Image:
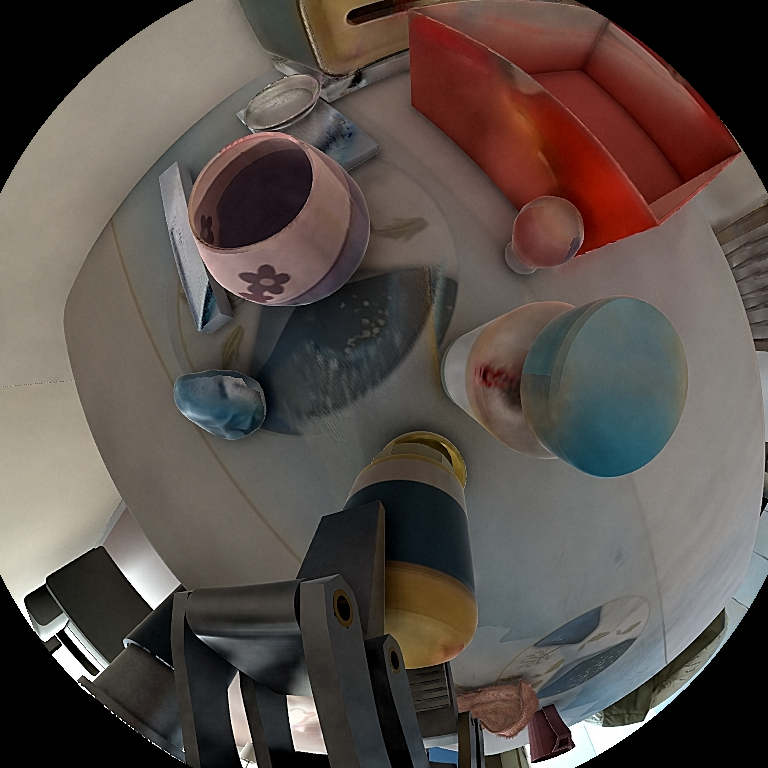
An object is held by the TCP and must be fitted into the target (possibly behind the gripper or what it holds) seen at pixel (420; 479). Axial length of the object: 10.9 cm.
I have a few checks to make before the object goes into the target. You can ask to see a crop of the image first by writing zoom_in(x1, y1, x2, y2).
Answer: zoom_in(260, 320, 610, 670)
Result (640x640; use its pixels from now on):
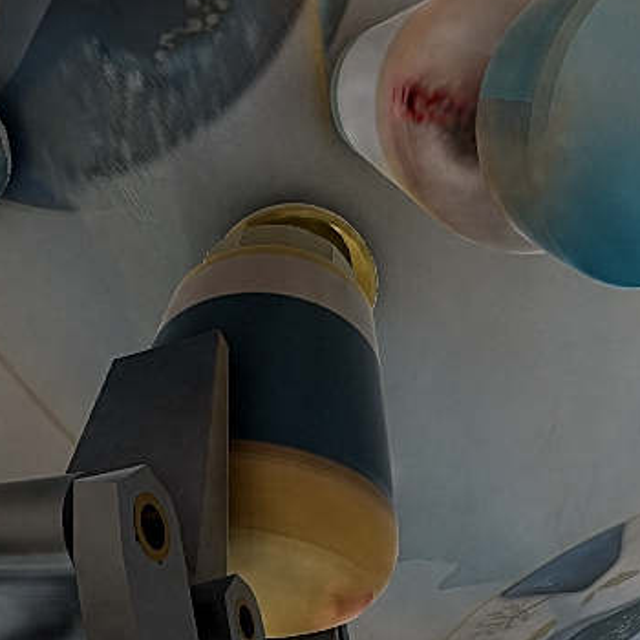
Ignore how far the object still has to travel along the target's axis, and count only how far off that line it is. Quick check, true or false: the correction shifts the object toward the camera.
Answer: False
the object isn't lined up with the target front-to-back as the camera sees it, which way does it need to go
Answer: back, away from the camera
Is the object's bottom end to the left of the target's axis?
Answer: Yes
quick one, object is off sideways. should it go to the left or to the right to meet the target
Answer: to the right
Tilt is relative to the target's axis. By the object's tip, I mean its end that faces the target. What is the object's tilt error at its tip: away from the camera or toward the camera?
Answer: The tip is off by 10.9° toward the camera.
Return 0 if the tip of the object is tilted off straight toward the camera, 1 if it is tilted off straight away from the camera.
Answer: 0
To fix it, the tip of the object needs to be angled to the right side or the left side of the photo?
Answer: It needs to be angled to the left side.
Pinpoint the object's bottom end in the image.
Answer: (275, 293)
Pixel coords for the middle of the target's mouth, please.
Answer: (293, 291)
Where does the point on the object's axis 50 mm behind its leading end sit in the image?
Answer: (260, 398)
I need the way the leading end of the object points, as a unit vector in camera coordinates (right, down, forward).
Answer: [0.15, -0.26, 0.95]
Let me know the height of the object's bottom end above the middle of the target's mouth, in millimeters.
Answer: 12.6 mm
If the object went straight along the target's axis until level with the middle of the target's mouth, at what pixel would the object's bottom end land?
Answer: (275, 280)
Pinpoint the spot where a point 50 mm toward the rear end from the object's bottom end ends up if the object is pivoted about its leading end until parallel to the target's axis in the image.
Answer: (278, 369)
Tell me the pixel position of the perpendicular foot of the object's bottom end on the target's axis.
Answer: (295, 305)
